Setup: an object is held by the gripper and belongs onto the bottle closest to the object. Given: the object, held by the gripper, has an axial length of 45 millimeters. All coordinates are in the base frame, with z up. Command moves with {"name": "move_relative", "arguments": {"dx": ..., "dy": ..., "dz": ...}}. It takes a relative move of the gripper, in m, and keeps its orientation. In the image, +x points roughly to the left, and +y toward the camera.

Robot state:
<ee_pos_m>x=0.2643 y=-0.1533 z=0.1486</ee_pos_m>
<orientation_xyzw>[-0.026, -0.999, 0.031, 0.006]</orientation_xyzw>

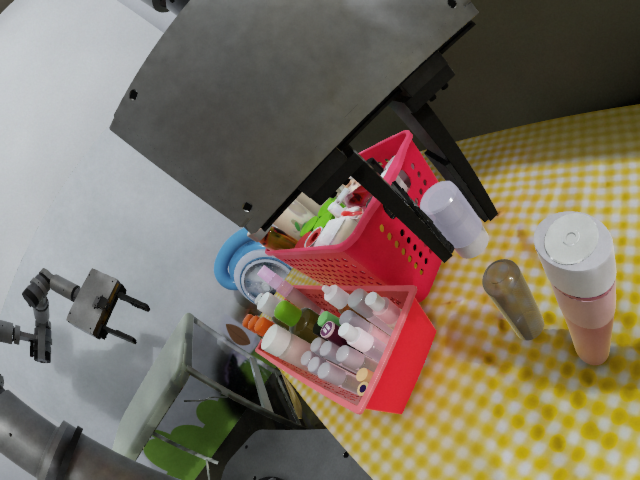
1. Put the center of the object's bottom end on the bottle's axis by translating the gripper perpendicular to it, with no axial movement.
{"name": "move_relative", "arguments": {"dx": -0.0023, "dy": 0.0026, "dz": 0.0000}}
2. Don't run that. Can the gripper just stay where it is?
{"name": "move_relative", "arguments": {"dx": 0.0000, "dy": 0.0000, "dz": 0.0000}}
